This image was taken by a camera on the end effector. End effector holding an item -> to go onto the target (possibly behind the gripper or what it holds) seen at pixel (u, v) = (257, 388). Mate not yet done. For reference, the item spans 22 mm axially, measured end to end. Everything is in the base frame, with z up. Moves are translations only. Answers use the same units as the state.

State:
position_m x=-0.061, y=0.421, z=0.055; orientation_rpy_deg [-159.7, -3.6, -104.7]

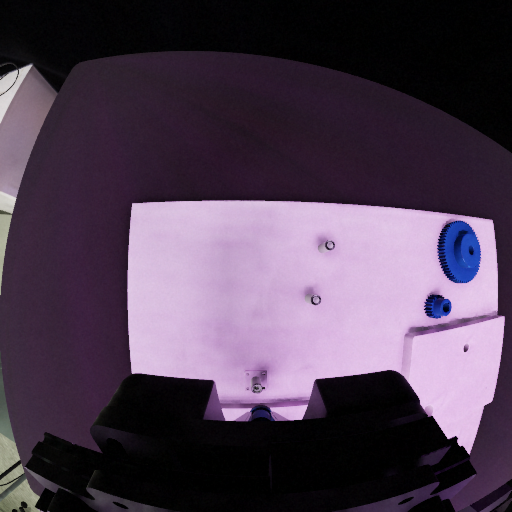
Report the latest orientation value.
[-159.7, -3.6, -104.7]
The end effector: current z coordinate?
0.055
